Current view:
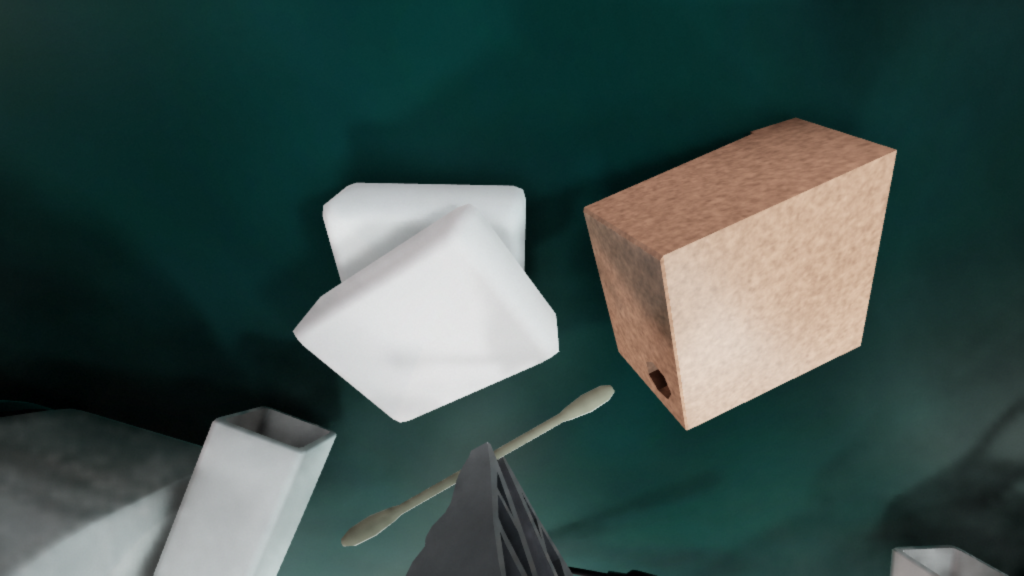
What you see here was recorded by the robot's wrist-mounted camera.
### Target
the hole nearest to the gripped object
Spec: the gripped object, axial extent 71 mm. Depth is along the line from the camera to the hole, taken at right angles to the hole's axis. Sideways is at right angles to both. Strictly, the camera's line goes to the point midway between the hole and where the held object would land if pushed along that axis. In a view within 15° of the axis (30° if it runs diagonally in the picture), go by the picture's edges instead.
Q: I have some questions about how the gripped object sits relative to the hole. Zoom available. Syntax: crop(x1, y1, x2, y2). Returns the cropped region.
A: crop(500, 270, 730, 500)
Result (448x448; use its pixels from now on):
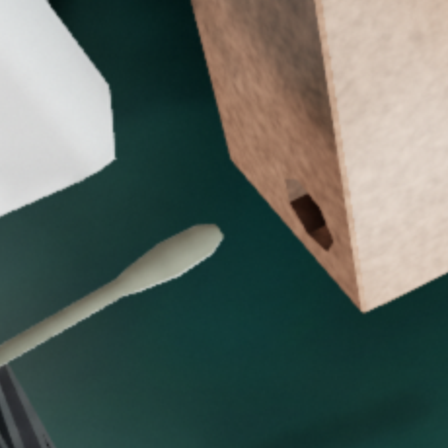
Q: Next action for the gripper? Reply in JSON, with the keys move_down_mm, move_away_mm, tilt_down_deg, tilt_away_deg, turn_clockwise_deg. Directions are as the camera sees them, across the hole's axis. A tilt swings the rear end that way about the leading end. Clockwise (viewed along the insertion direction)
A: {"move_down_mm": 2.7, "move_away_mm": 2.5, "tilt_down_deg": -4, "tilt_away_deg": -1, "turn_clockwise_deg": 0}
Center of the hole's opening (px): (308, 213)
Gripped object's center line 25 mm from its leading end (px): (41, 331)
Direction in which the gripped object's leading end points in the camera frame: [0.88, -0.47, 0.08]
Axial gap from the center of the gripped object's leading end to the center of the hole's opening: 11.7 mm
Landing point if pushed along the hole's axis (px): (302, 191)
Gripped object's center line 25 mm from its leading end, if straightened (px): (35, 317)
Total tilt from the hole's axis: 4°
